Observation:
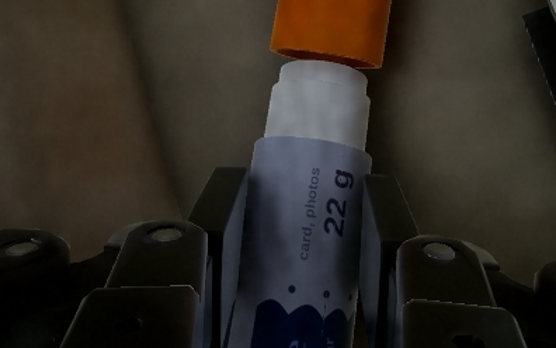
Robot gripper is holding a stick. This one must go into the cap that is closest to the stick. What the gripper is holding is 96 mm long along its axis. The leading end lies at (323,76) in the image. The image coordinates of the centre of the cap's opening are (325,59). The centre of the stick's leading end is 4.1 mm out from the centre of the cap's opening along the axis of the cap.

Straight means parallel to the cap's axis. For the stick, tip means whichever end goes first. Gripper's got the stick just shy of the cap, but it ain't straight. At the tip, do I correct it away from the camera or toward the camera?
Toward
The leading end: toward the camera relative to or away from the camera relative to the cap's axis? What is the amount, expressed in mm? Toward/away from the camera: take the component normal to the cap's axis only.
Unclear from this view: somewhere between 6.0 mm toward and 8.0 mm away. A closer look or another angle would help.
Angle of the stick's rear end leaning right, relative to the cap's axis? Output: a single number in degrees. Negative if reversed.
1
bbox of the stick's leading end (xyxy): [280, 59, 367, 90]
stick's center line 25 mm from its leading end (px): (309,181)
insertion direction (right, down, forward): [0.16, -0.98, 0.08]
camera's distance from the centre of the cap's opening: 14.3 cm
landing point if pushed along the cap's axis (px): (326,59)
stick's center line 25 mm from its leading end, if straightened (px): (307,181)
